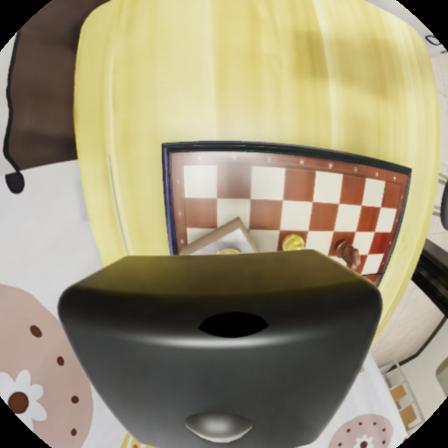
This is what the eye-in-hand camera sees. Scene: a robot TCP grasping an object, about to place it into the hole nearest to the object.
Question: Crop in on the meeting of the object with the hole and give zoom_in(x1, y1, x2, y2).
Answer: zoom_in(180, 220, 280, 320)
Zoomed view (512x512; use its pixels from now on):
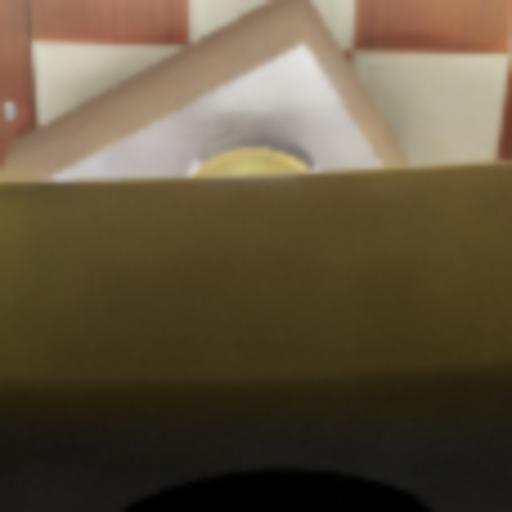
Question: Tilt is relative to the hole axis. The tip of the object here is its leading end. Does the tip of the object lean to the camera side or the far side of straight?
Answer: It leans to the camera side, by 12°.
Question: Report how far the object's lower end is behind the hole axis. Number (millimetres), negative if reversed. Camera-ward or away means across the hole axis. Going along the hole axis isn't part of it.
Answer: -6.0
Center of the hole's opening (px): (255, 192)
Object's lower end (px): (253, 197)
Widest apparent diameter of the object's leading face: 137 px
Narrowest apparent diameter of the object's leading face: 98 px
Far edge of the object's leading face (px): (251, 244)
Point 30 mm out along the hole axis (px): (250, 283)
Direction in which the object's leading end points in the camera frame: [0.04, -0.54, 0.84]
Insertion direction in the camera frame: [0.05, -0.36, 0.93]
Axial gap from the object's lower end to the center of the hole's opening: 11.5 mm
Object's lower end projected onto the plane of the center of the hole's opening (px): (255, 166)
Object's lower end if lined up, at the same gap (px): (253, 224)
